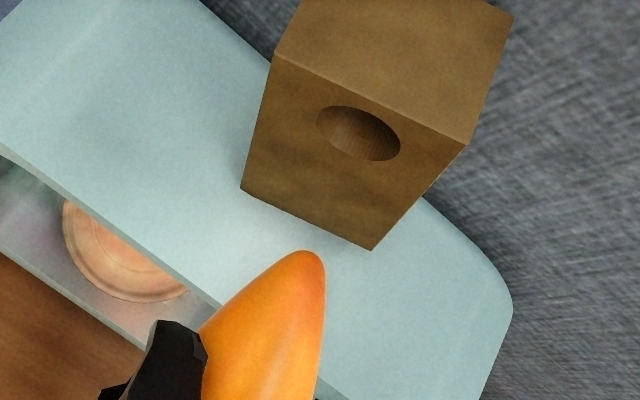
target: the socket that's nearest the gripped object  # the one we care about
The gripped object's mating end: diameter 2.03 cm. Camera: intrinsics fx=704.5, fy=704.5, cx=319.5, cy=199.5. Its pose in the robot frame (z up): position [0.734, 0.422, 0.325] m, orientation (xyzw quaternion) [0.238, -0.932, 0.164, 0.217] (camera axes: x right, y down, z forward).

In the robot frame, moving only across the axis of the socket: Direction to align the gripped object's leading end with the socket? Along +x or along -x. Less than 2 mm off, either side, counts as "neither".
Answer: +x

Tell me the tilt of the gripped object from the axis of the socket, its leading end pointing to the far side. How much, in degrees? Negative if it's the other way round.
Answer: 0
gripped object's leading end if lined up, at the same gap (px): [308, 246]

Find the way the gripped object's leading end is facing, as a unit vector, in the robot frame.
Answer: [-0.07, -1.00, 0.03]
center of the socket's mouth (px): [357, 134]
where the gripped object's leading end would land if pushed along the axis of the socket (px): [360, 143]

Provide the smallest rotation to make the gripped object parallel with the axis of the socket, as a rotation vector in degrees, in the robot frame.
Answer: [2, 0, 4]
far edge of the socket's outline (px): [349, 154]

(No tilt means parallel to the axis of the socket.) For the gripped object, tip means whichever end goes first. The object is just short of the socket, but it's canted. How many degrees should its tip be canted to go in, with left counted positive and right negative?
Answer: +4°

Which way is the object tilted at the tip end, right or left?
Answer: Right
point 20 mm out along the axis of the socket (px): [326, 204]
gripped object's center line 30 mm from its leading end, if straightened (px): [258, 377]

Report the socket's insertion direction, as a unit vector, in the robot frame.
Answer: [0.00, -1.00, 0.00]
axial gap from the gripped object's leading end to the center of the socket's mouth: 31.1 mm

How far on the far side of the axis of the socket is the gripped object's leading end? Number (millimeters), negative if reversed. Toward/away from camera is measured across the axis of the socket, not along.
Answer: +3.1

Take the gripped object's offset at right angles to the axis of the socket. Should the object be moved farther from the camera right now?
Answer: No
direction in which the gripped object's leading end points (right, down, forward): [0.44, -0.80, 0.41]
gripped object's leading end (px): [312, 253]
